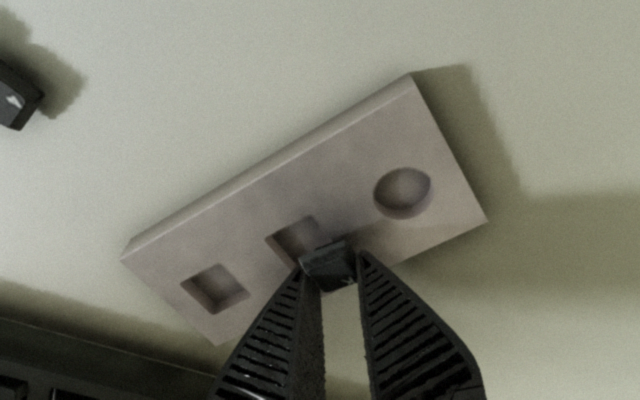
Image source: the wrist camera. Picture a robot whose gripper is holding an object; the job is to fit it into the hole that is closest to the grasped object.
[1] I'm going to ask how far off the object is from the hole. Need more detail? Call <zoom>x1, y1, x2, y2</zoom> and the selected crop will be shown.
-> <zoom>210, 100, 440, 330</zoom>
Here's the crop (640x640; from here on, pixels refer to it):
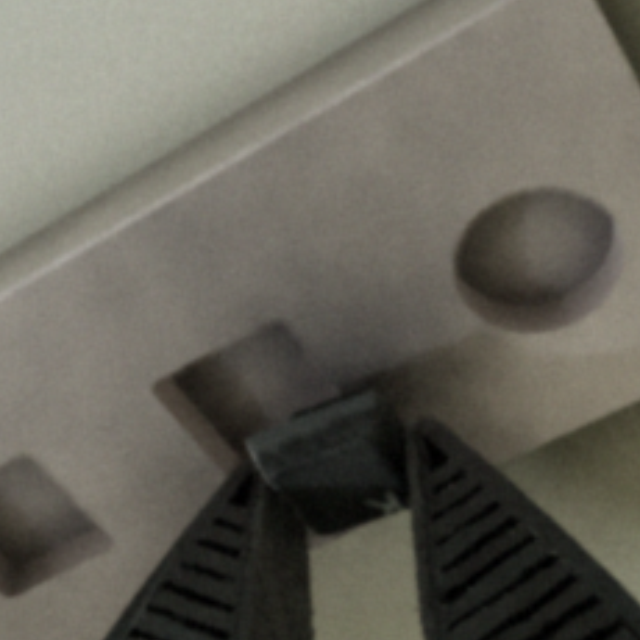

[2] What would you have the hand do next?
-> Tilt the object's back end 8 degrees towards the camera, pivoting on its leading end. Twist it 4 degrees counterclockwise, as seen from its back end. Shift the object 10.8 mm left. Then slide it straight in.

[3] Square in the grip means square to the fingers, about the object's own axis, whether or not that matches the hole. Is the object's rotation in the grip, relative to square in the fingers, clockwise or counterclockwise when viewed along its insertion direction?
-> Counterclockwise

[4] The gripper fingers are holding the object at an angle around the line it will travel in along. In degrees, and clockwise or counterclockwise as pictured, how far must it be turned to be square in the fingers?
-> 9 degrees, clockwise

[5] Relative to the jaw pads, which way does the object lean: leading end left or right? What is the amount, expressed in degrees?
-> left, 1 degree

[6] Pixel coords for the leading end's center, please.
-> (343, 426)

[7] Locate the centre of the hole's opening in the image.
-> (257, 406)

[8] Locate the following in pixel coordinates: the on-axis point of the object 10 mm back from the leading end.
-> (344, 489)

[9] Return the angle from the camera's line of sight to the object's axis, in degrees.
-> 47 degrees

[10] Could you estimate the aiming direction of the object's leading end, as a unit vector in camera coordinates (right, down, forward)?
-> [0.01, -0.64, 0.77]

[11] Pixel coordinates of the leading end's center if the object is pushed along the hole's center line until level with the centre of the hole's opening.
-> (343, 411)

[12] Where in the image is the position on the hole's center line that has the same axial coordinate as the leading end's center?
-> (256, 421)

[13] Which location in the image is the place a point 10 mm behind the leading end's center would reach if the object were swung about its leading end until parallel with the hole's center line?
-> (345, 481)

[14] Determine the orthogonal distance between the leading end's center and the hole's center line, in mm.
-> 10.8 mm
